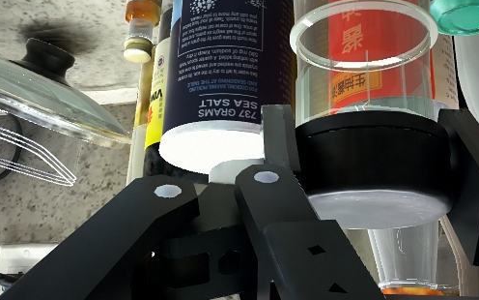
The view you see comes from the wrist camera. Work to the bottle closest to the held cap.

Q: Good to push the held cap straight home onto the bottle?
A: Yes. It's lined up and straight, so push it straight on.
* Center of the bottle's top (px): [364, 132]
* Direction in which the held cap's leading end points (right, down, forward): [0.04, -0.90, 0.44]
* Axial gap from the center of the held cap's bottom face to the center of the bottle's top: 2.1 mm
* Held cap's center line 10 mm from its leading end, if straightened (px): [366, 179]
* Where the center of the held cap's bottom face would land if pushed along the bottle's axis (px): [364, 132]
